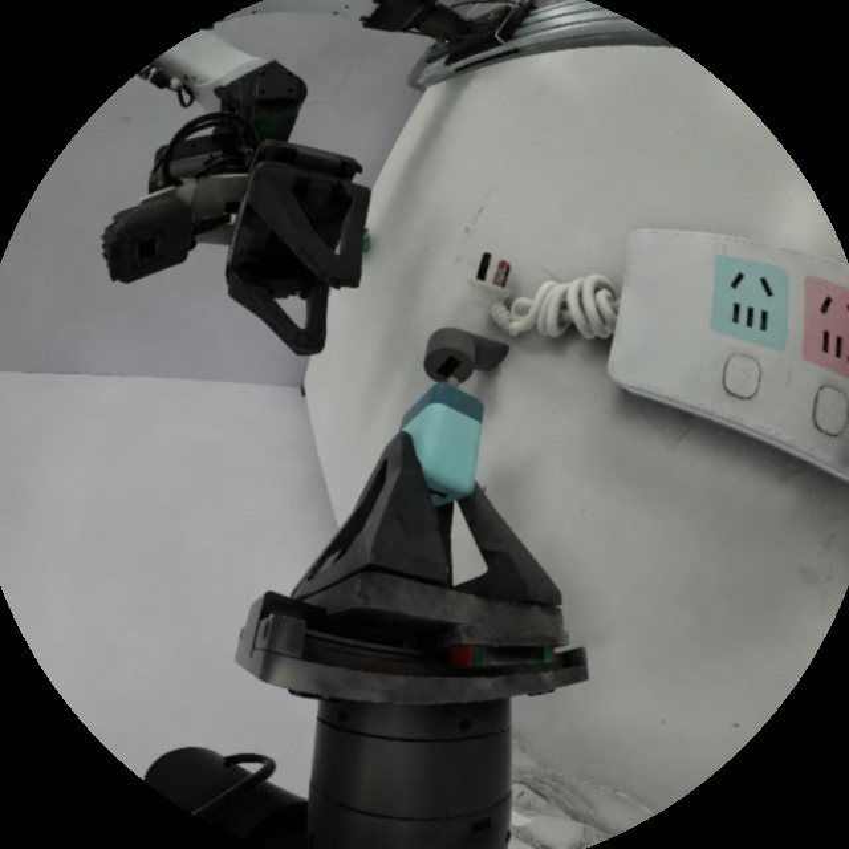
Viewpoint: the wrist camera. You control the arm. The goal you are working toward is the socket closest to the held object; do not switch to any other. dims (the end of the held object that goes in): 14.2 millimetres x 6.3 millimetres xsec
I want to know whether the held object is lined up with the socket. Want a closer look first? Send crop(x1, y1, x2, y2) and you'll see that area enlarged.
crop(370, 290, 560, 480)
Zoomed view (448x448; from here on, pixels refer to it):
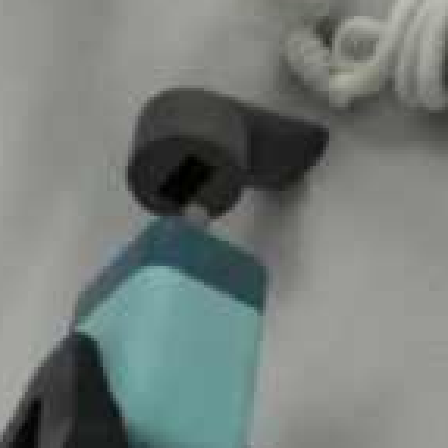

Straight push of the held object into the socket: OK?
No. Tilt the held object's tail end 5 degrees right and 6 degrees towards the camera, pivoting on its leading end. Roll it 2 degrees clockwise, as seen from its tail end. Move the held object 10 mm away from the camera. Then guide it straight in.

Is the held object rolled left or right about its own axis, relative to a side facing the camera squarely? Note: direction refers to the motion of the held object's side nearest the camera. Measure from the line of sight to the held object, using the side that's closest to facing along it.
right

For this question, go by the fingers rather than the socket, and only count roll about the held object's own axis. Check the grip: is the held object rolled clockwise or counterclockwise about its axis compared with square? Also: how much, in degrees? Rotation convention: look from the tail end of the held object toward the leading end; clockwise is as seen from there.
5 degrees counterclockwise

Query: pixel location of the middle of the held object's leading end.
(182, 221)

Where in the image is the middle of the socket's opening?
(185, 181)

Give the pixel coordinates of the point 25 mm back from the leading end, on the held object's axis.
(162, 316)

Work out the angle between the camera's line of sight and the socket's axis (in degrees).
41

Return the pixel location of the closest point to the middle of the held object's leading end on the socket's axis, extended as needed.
(178, 252)

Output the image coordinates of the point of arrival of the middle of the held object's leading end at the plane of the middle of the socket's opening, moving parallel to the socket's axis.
(189, 151)
